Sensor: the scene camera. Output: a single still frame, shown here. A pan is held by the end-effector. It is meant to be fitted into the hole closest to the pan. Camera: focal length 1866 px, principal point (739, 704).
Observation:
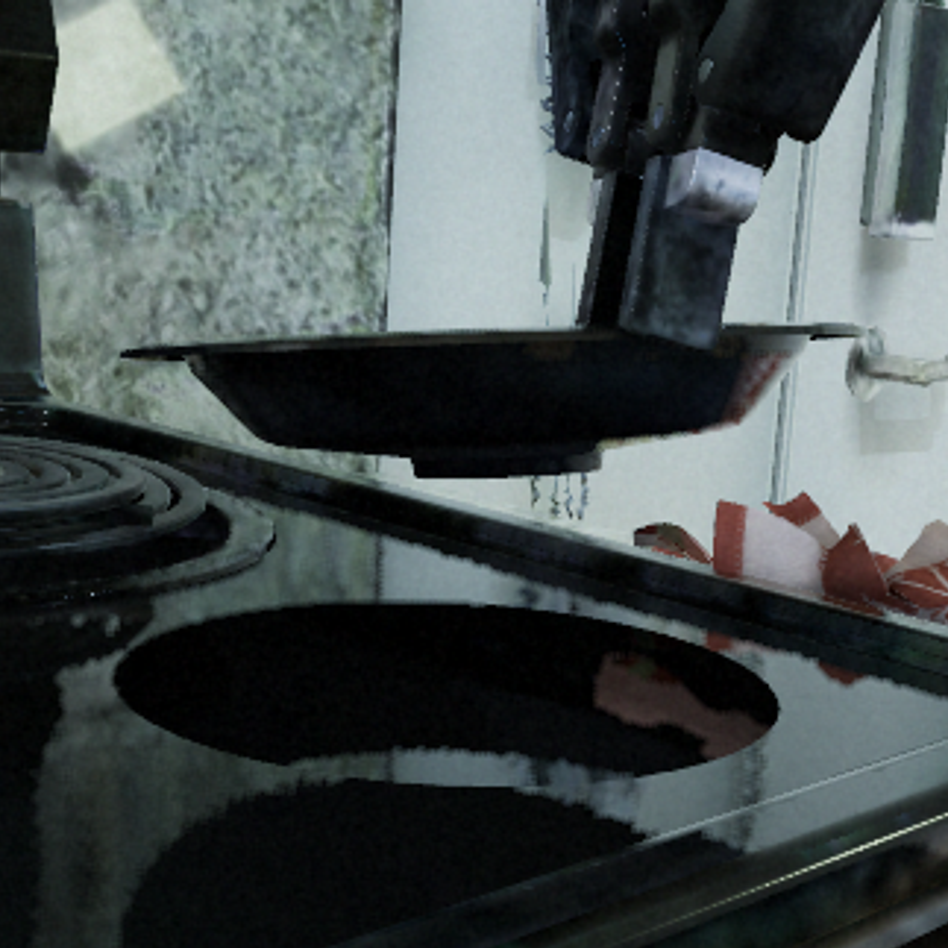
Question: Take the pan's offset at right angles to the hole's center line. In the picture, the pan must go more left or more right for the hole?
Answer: More left
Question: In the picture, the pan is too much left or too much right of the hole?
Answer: Too much right
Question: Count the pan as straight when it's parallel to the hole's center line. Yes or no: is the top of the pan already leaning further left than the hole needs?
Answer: yes
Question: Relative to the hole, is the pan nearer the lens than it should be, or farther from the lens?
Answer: Farther
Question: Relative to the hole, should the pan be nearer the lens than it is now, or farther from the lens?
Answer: Nearer
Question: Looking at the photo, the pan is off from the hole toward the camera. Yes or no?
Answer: No
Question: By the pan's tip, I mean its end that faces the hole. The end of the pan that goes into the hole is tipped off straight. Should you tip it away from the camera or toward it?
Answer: away
